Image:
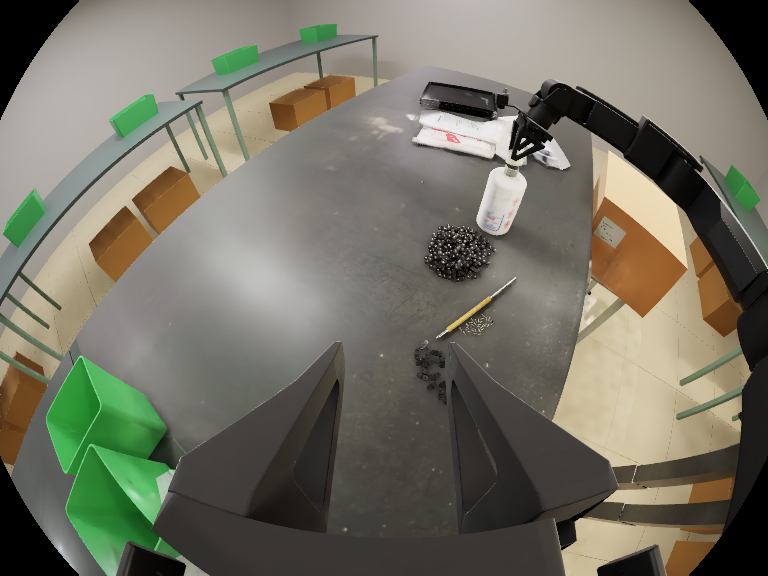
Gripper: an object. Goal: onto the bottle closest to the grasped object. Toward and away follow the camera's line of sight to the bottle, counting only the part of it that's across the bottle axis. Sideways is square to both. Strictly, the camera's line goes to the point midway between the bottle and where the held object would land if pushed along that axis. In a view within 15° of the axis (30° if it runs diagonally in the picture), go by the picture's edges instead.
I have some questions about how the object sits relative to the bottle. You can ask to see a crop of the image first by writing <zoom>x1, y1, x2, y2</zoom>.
<zoom>450, 90, 550, 190</zoom>
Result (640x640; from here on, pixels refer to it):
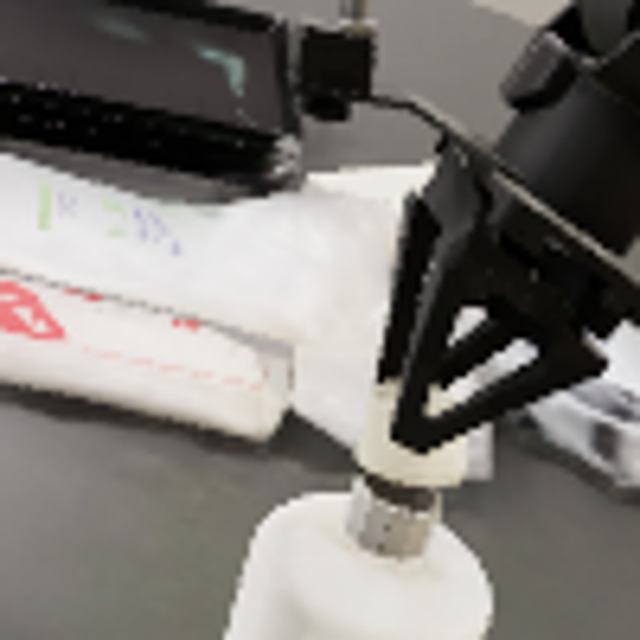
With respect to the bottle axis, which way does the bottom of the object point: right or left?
Right
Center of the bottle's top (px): (399, 489)
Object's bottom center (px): (409, 465)
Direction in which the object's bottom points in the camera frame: [0.10, 0.66, 0.75]
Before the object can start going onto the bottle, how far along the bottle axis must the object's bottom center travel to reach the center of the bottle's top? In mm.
Hard to tell at this size: about 0 to 47 mm. A closer look would settle it.
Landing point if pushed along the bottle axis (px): (403, 483)
